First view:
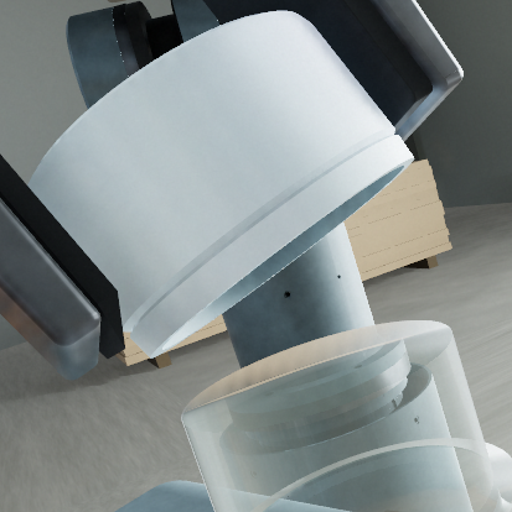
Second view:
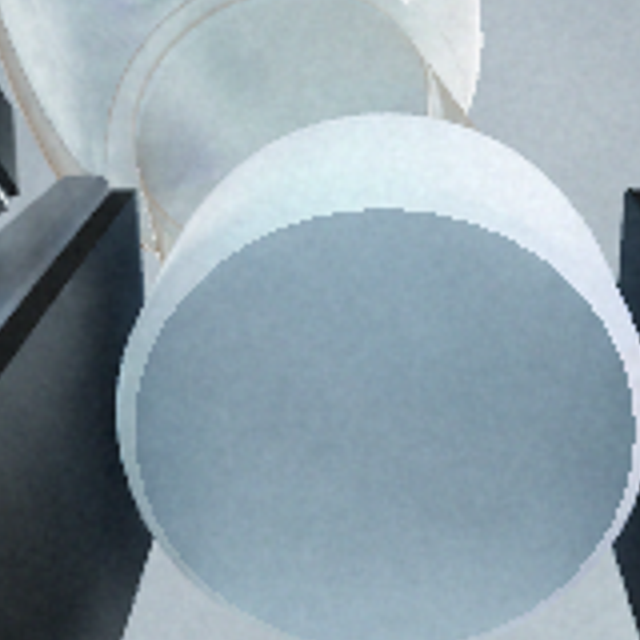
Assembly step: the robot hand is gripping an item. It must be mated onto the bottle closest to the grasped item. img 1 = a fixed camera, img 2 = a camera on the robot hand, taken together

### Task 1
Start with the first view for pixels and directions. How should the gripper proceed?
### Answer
Tilt the item's back end 21 degrees to the right and 9 degrees nearer to the camera, pivoting on its leading end. Then guide it straight on.
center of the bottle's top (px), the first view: (320, 368)
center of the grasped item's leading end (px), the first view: (287, 255)
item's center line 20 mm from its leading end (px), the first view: (173, 115)
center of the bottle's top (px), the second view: (339, 241)
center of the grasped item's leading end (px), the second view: (386, 333)
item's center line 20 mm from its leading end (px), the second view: (384, 448)
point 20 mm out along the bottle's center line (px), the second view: (403, 377)
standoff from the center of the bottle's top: 14 mm
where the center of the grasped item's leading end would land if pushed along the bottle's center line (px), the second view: (342, 242)
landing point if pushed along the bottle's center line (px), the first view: (324, 367)
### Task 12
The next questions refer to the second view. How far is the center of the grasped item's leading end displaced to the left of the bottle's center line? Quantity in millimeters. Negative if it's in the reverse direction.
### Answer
0
